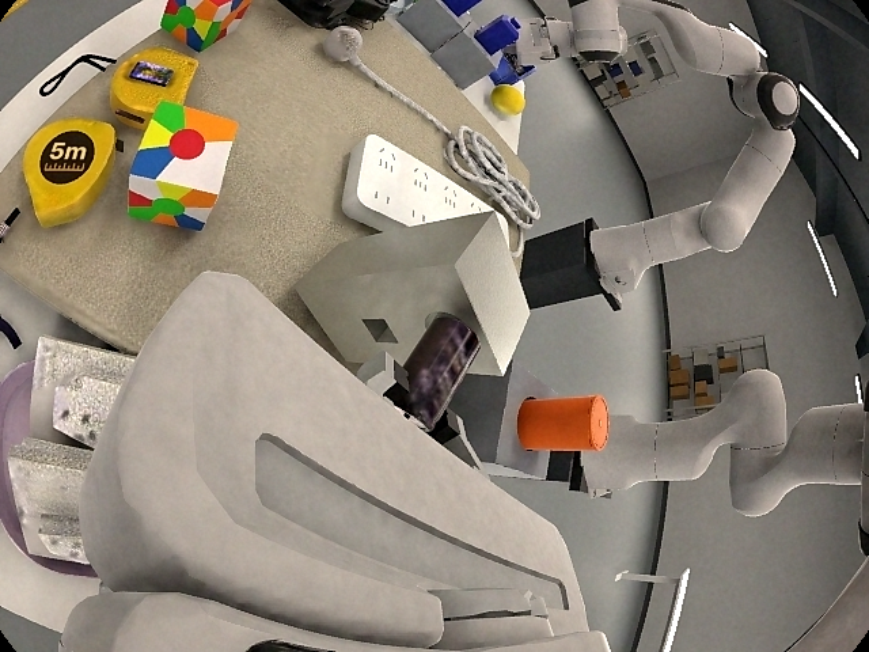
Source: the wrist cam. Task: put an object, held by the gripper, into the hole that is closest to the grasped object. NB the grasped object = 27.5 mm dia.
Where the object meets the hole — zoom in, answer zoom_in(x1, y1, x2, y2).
zoom_in(410, 260, 600, 450)
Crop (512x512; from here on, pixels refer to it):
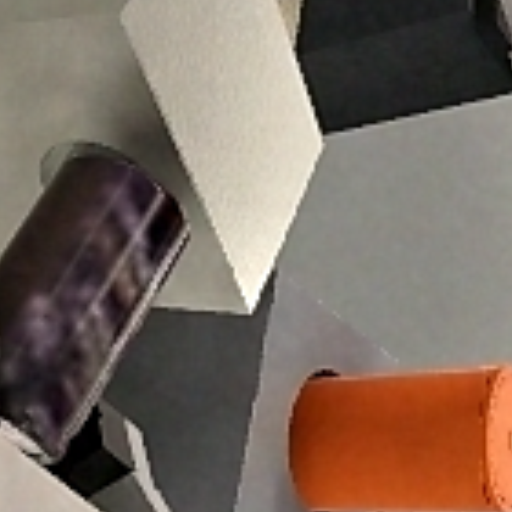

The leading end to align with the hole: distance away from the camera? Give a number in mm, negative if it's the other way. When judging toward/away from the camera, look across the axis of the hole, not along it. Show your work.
Leading end at [127, 198], hole at [103, 195]
Gap along the axis ≈ 7.6 mm
Pushed straight in, it lands at [143, 171]
Its miss has a component of 41.7 px toward the camera
Scale that way ≈ 3.18 px/mm
Offset = 41.7 / 3.18 = 13.1 mm
=> 13.1

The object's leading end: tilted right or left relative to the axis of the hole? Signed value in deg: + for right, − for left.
0

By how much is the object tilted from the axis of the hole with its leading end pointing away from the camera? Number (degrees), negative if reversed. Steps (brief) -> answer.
If it were straight, the object would be seen about 52° from end-on
It's seen about 64° from end-on
Its tail end leans 64 - 52 = 12° away from the camera, so its leading end points toward the camera
=> -12

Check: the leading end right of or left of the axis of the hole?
right

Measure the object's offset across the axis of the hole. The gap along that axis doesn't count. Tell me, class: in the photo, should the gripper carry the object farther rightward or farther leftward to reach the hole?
It should carry it farther leftward.
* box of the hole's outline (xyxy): [39, 140, 169, 246]
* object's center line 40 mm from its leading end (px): [16, 378]
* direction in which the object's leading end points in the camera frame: [0.50, -0.76, 0.42]
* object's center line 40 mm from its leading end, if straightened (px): [27, 364]
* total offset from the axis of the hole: 13.8 mm
